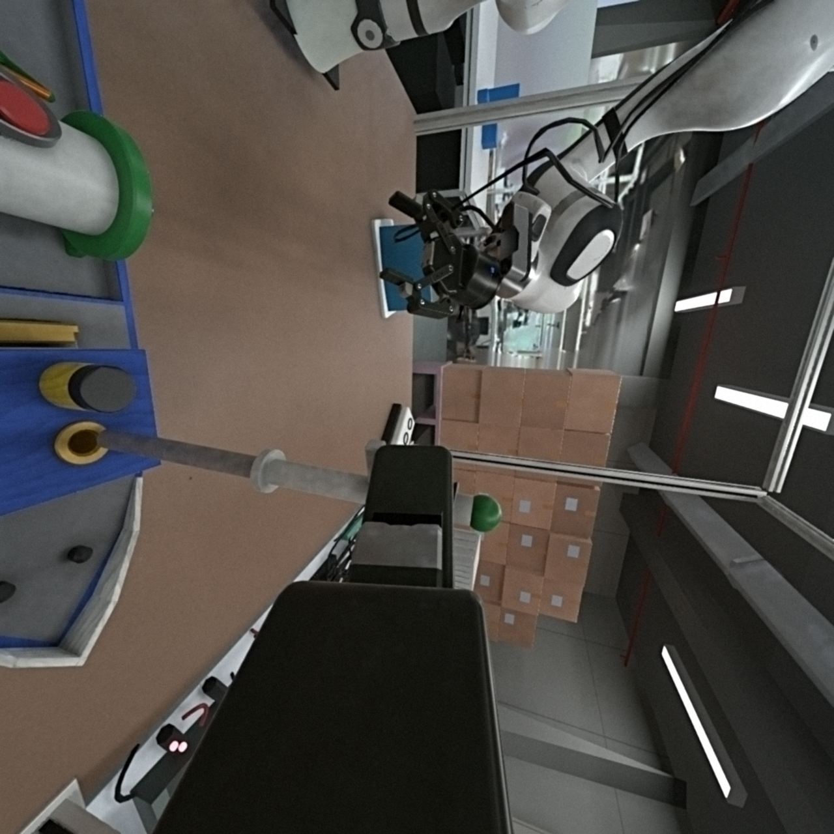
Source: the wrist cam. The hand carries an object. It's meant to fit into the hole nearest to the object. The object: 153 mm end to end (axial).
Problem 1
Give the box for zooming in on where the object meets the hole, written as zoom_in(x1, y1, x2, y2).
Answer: zoom_in(40, 370, 150, 480)
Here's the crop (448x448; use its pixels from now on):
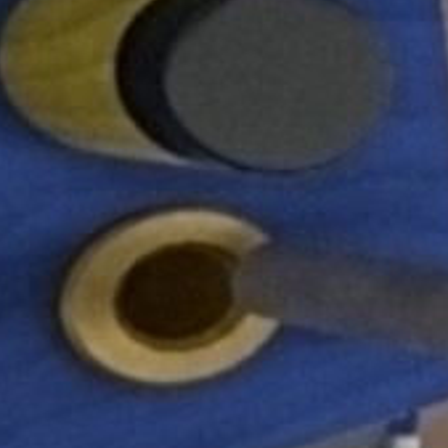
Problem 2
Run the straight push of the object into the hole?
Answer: Not yet. Swing the object's back end 5° closer to the camera, pivoting on its leading end. Move the object 3.3 mm down in the image and 4.1 mm closer to the camera. Then guide it straight in.
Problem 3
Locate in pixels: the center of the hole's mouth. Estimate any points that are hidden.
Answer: [186, 296]
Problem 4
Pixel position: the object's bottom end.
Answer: [265, 274]
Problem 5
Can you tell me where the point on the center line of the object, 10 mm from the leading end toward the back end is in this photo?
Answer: [346, 290]
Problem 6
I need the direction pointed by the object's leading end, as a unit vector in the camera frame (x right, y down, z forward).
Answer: [-0.97, -0.14, 0.21]
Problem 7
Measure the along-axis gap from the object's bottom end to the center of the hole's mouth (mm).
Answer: 2.3
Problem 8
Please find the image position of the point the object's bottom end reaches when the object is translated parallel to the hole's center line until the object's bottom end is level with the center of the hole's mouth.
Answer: [249, 272]
